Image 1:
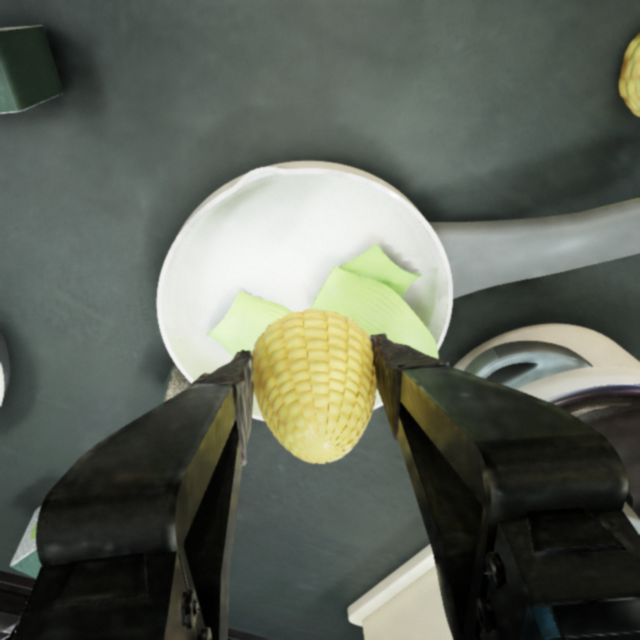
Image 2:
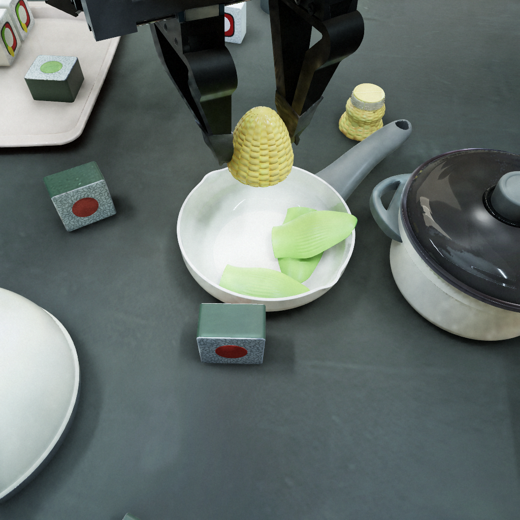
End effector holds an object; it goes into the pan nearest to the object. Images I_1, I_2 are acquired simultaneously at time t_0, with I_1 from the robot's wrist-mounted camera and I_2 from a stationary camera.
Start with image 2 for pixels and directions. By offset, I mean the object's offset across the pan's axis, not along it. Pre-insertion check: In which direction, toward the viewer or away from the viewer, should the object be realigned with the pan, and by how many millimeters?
Toward the viewer, 10.2 mm
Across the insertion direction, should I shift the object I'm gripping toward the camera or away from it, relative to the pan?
I should shift it toward the camera.
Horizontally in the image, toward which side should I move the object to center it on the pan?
The right.
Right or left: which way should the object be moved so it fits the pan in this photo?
right
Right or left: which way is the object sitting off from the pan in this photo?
left
